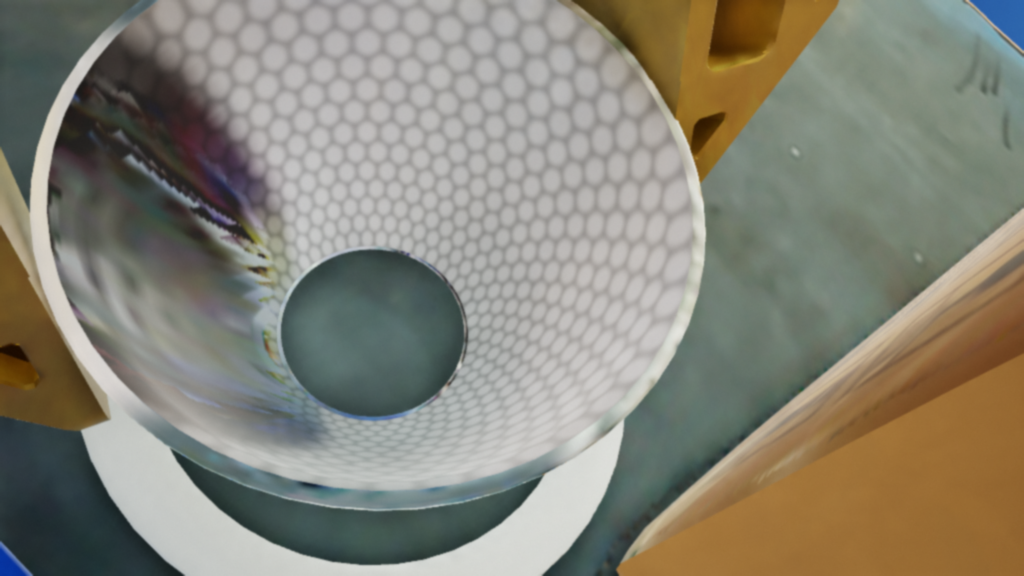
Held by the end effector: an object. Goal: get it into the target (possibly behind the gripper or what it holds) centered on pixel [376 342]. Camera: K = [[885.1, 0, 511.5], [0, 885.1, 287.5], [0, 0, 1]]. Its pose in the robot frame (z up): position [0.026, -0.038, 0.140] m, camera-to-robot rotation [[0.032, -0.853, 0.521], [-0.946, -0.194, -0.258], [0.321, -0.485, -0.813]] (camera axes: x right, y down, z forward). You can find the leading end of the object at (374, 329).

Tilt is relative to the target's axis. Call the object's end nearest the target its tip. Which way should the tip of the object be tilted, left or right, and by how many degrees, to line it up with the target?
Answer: Left, 6 degrees
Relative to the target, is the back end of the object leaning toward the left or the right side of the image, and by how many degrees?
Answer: Toward the left side, 6 degrees
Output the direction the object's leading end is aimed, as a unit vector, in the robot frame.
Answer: [0.09, -0.14, -0.99]
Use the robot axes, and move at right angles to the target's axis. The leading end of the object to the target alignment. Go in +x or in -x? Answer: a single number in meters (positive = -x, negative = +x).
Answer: 0.000
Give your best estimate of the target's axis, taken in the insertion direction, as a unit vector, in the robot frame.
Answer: [0.00, 0.00, -1.00]
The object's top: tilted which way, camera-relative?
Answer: Toward the camera.
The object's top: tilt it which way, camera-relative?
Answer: Away from the camera.
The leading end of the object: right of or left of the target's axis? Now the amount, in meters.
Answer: Left, 0.001 m
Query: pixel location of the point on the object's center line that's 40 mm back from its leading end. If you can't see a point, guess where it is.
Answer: (389, 199)
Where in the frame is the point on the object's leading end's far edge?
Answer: (410, 245)
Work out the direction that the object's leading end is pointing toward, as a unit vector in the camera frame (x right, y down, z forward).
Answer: [-0.18, 0.43, 0.88]
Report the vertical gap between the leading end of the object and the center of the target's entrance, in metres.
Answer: 0.004 m
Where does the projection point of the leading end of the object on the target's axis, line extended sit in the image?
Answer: (381, 332)
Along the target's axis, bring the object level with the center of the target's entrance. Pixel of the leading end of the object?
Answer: (369, 339)
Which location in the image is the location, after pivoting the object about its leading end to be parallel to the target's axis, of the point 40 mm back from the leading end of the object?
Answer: (437, 184)
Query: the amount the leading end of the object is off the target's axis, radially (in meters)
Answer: 0.001 m
